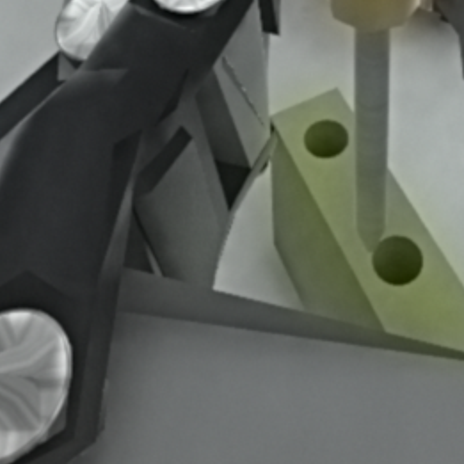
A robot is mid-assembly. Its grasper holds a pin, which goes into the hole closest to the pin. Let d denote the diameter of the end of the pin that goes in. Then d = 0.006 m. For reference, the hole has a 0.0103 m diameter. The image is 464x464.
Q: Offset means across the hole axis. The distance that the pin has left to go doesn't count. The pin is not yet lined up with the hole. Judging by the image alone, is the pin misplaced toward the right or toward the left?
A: Toward the left
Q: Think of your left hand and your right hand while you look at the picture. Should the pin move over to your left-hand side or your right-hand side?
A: It should move over to the right-hand side.
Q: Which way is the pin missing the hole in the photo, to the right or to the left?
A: It's missing it to the left.
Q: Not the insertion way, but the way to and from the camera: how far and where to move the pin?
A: 6.8 mm farther from the camera
